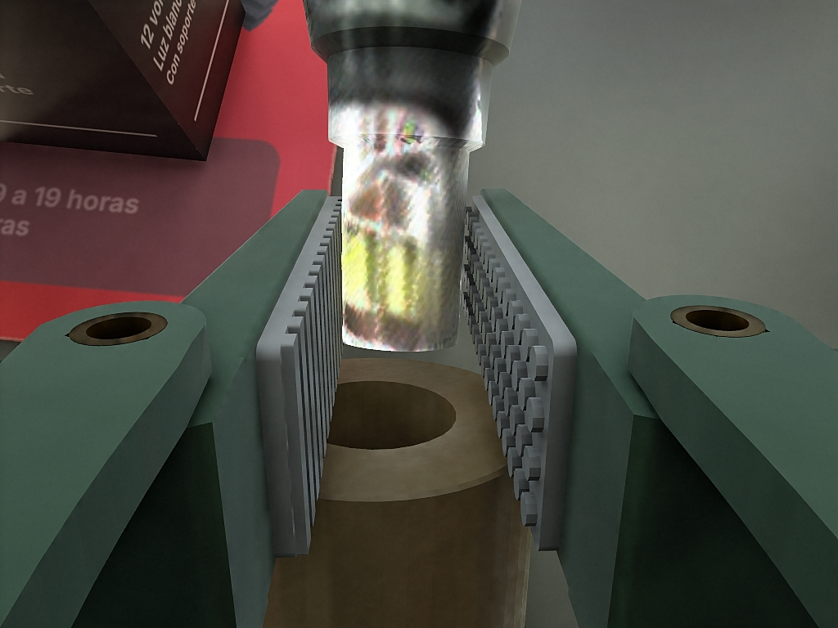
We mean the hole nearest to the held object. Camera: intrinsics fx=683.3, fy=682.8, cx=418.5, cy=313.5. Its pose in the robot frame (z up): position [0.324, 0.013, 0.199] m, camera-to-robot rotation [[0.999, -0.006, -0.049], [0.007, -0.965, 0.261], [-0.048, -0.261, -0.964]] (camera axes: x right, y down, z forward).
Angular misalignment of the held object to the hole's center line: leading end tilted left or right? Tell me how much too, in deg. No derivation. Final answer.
Left, 1°
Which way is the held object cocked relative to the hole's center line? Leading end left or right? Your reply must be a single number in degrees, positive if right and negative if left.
-1
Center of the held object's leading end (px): (397, 340)
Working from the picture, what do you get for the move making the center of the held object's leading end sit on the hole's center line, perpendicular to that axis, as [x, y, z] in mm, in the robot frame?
[-3.1, -3.9, 6.7]
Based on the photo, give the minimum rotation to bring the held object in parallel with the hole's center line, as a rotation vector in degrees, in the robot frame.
[8, -1, 0]
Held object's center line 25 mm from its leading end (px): (403, 190)
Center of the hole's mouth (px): (374, 411)
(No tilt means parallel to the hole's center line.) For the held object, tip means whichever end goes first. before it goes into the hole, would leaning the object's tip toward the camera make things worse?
yes
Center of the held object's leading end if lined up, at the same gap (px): (374, 354)
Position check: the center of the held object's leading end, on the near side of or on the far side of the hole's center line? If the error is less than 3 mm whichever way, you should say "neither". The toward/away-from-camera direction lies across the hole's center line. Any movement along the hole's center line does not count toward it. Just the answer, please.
Far side
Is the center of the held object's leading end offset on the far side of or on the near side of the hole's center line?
Far side
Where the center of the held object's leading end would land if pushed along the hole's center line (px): (397, 393)
